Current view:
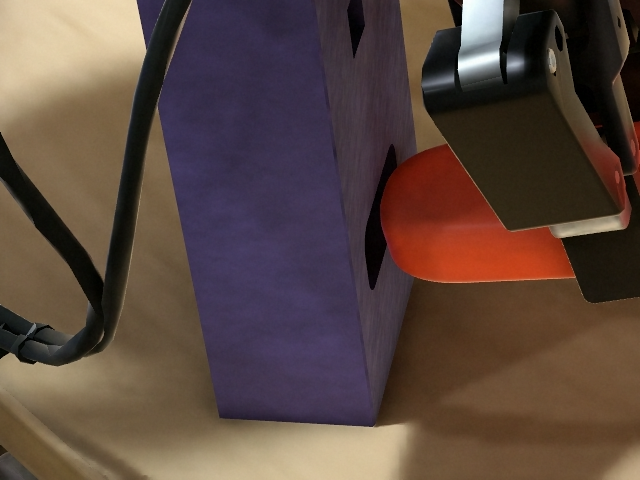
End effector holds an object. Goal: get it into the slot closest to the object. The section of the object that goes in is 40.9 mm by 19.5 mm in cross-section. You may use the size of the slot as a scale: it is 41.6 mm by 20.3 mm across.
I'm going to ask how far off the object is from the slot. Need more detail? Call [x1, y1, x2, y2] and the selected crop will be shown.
[280, 70, 580, 370]
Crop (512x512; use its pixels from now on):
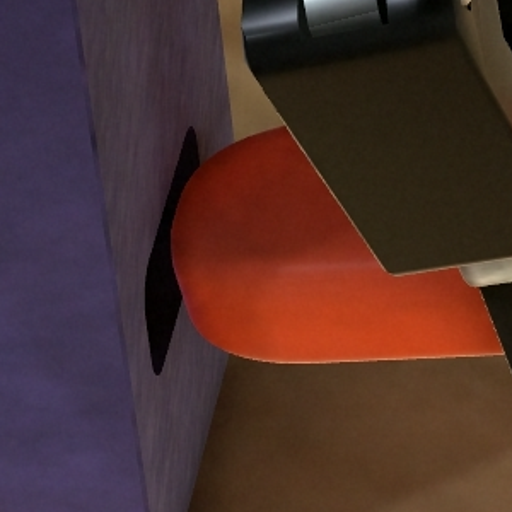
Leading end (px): (184, 250)
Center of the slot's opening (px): (174, 249)
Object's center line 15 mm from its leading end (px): (282, 242)
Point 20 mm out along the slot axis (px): (307, 254)
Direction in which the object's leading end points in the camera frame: [-0.95, 0.07, 0.31]
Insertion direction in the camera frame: [-0.97, -0.04, 0.23]
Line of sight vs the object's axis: 73.3°
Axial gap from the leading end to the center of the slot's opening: 2 mm
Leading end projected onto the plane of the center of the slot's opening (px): (174, 249)
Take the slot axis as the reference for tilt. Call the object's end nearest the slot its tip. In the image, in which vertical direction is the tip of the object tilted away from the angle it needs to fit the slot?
Down
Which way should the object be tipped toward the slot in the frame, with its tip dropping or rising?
rising
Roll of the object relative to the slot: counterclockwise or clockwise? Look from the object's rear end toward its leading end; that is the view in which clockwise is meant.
Counterclockwise
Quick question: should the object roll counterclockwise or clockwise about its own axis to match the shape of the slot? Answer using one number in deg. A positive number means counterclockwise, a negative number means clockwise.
-2.2
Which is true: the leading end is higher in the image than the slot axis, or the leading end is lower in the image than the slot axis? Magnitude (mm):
0 mm
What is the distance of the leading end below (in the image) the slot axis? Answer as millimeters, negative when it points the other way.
0
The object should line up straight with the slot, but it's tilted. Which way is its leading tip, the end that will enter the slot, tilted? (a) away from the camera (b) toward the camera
a
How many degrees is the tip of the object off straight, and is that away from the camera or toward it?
5.1°, away from the camera
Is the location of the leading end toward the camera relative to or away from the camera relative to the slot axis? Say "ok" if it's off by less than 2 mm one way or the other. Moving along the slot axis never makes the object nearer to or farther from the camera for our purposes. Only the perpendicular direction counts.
ok
